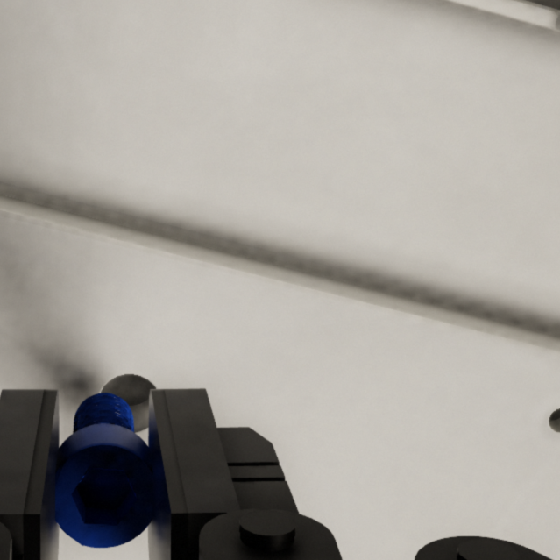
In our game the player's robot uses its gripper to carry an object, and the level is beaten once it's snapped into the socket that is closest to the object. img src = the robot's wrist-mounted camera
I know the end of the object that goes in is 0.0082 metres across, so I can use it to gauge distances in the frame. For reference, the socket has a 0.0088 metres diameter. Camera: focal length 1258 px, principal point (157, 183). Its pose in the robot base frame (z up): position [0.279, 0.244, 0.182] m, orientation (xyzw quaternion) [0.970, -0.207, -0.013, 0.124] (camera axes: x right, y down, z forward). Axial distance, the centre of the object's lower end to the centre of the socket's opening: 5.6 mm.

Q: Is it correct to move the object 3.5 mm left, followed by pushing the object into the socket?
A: No. That move goes the wrong way. Tilt the object's back end 7° farther from the camera, pivoting on its leading end. Move the object 3.5 mm right. Then slide it straight in.
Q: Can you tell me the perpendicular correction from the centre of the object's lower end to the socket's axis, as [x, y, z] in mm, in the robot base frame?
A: [3.2, -1.5, 0.0]
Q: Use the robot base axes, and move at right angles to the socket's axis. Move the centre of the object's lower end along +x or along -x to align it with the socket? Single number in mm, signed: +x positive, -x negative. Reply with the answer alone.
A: 3.2
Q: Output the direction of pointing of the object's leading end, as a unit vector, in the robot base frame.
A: [-0.06, -0.10, -0.99]
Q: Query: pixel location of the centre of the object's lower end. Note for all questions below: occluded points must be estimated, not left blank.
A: (103, 420)
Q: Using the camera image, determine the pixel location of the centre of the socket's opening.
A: (129, 404)
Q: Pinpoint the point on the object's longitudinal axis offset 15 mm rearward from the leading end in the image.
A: (103, 458)
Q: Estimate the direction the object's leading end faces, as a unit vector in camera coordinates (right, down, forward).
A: [-0.04, -0.13, 0.99]
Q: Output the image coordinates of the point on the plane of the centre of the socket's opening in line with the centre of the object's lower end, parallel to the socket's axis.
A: (104, 404)
